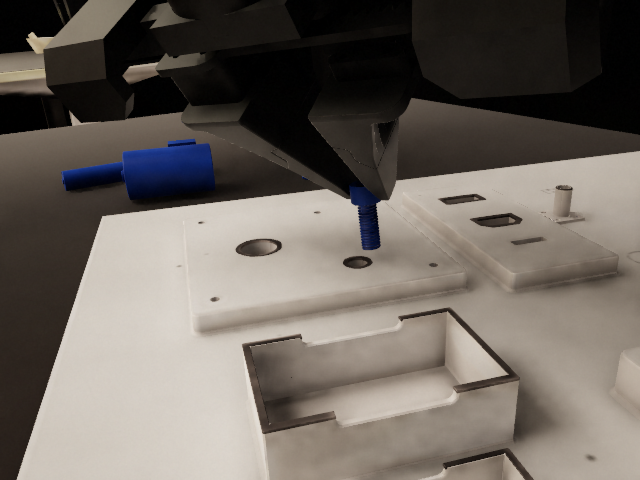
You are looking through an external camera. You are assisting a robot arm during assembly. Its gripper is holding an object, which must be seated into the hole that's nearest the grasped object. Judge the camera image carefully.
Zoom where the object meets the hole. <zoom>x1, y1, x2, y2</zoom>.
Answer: <zoom>320, 180, 450, 310</zoom>
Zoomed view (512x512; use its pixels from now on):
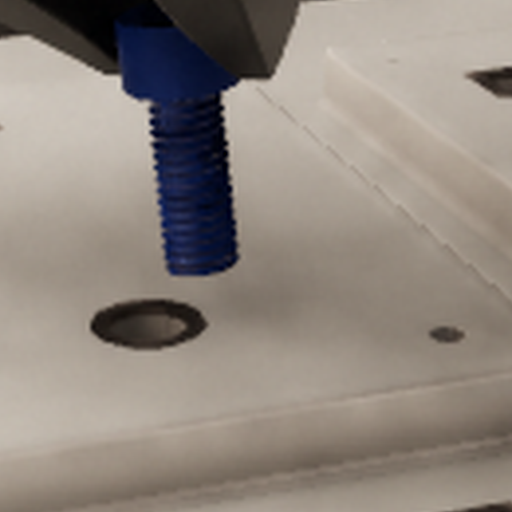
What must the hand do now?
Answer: Swing the object's rear end 5° right and 3° to the near side, pivoting on its bottom. Move the object 6 mm left and 4 mm to the near side. Then push it straight in.
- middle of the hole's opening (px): (147, 323)
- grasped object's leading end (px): (202, 263)
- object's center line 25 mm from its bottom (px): (178, 41)
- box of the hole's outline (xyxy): [106, 306, 188, 340]
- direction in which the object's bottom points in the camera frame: [0.13, 0.94, 0.32]
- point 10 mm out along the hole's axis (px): (145, 238)
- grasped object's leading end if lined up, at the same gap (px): (146, 277)
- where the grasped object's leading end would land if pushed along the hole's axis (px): (203, 308)
